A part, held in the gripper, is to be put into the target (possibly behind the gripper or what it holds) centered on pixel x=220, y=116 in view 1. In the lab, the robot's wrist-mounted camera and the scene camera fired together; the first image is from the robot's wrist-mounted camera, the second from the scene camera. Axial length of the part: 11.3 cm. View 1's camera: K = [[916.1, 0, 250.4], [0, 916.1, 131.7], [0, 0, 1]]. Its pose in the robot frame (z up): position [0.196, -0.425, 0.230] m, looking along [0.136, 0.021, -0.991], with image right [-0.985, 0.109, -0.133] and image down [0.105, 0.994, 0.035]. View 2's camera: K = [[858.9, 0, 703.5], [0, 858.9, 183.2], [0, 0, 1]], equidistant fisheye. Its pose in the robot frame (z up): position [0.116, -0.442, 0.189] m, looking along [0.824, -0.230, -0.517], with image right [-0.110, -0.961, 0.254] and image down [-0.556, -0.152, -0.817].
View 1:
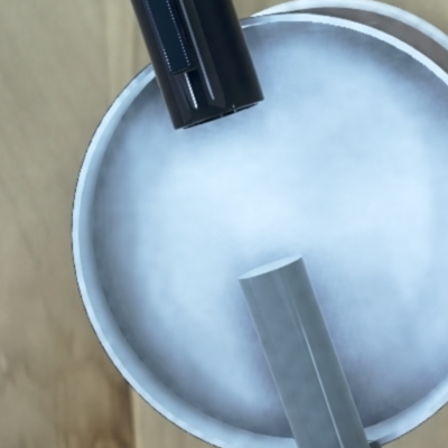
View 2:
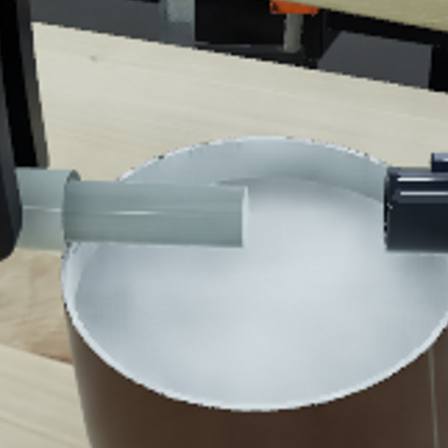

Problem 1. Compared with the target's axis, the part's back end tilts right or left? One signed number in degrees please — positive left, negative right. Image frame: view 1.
-1

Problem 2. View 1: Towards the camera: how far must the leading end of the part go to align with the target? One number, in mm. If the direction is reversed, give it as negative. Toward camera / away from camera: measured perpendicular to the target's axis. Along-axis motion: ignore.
+2.5

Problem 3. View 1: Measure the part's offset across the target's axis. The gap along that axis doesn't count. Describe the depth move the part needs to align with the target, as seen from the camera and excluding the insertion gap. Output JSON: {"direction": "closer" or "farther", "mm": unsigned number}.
{"direction": "closer", "mm": 2.5}
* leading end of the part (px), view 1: (270,266)
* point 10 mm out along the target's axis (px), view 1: (245,189)
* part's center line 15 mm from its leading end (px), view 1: (308,375)
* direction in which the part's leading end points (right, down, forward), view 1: [-0.33, -0.94, 0.03]
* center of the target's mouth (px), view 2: (385,210)
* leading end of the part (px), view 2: (245,217)
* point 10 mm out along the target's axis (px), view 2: (317,208)
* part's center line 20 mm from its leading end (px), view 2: (115,212)
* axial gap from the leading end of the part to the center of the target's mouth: 20.7 mm
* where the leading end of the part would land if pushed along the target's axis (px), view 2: (384,221)
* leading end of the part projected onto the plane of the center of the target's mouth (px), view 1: (219,117)

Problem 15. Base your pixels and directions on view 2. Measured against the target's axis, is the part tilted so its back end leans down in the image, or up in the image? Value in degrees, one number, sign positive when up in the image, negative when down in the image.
0
